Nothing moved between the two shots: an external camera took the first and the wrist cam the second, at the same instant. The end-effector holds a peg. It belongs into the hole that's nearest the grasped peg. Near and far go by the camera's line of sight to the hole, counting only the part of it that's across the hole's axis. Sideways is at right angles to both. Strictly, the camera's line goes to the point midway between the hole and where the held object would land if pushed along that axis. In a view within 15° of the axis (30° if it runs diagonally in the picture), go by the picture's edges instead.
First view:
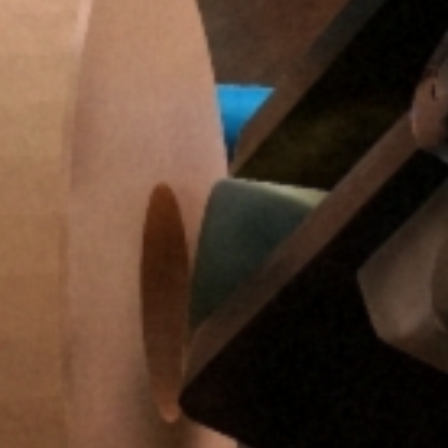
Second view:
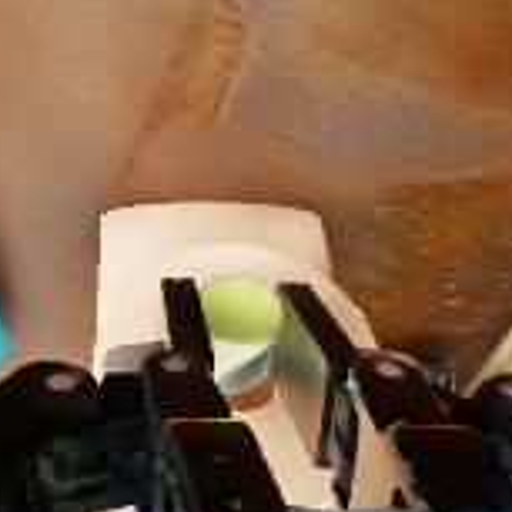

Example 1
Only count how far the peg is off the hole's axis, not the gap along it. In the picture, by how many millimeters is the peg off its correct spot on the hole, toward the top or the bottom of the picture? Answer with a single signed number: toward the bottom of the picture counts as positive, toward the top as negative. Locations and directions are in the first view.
-1 mm
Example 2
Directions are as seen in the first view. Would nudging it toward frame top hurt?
Yes
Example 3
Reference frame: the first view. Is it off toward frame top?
Yes
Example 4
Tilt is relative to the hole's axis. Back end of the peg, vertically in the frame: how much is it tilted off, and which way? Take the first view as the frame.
10.5°, down
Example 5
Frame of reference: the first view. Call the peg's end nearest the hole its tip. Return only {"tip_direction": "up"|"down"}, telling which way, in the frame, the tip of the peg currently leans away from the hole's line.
{"tip_direction": "up"}
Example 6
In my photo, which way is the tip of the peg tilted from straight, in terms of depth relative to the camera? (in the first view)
Toward the camera
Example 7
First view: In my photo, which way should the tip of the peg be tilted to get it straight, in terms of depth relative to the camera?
Away from the camera
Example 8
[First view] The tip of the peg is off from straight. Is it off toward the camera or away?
toward
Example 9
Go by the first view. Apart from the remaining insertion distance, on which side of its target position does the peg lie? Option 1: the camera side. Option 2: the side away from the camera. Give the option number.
2
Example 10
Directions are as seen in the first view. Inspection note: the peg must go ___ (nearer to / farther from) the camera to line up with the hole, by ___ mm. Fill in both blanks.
Nearer to, 3 mm
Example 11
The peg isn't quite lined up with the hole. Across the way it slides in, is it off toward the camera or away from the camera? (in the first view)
away
